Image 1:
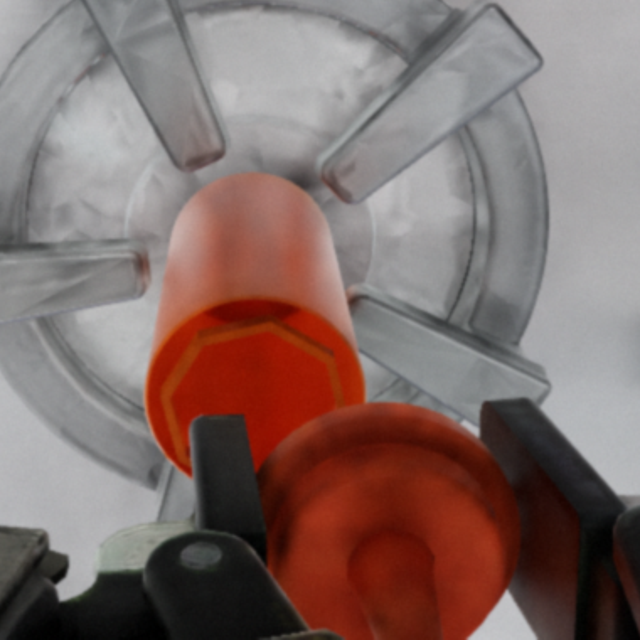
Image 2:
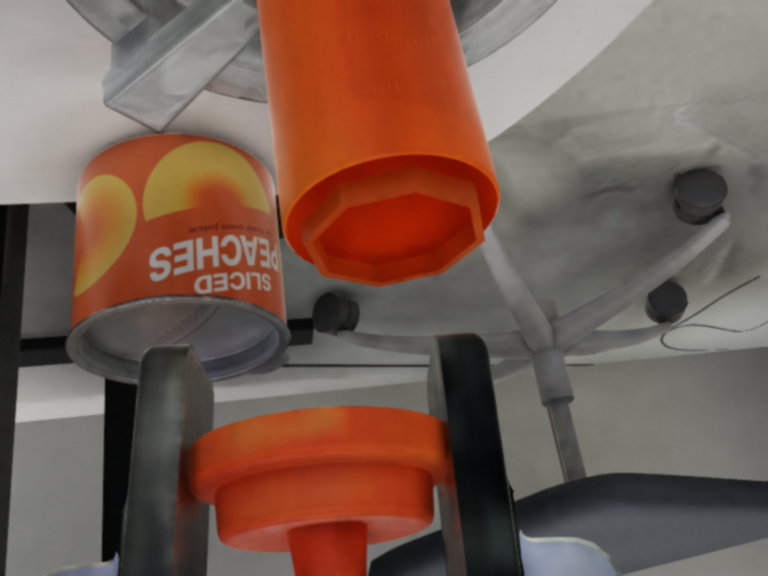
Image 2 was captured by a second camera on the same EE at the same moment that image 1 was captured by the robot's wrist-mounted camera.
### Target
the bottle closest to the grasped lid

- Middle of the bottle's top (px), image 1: [255, 410]
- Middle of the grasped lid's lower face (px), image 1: [375, 525]
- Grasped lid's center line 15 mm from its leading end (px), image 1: [398, 582]
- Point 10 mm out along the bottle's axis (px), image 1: [257, 438]
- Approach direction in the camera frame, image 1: [0.05, -0.33, 0.94]
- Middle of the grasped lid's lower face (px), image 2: [322, 443]
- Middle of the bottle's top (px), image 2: [396, 241]
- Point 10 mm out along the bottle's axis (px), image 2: [405, 297]
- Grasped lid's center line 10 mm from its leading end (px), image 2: [325, 518]
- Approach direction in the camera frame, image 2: [-0.14, -0.88, 0.46]
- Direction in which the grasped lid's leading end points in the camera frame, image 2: [-0.08, -0.90, 0.42]
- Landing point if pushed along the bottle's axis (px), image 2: [301, 244]
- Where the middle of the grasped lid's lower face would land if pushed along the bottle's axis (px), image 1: [351, 422]

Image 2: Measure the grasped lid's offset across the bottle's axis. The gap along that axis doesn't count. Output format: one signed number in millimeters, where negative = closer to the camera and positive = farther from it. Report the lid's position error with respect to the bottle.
-3.1

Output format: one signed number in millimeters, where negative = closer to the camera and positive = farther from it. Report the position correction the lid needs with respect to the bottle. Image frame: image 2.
3.1

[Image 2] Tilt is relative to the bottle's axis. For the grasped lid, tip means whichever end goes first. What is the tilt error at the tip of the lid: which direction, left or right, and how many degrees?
Right, 3.5°

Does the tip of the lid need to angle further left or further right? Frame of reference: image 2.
Further left

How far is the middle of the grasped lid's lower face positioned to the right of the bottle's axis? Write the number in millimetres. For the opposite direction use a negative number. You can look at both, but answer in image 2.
-14.7

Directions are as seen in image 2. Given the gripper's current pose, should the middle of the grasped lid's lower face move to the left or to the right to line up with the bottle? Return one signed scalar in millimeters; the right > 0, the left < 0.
14.7

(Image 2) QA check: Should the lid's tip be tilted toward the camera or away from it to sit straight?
The tip should be tilted 2.6° away from the camera.

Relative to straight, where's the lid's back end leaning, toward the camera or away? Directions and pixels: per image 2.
It's leaning away from the camera.

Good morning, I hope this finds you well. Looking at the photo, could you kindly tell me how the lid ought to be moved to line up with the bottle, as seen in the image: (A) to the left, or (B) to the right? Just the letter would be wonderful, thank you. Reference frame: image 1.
A

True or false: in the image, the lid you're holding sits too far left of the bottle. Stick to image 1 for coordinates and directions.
False
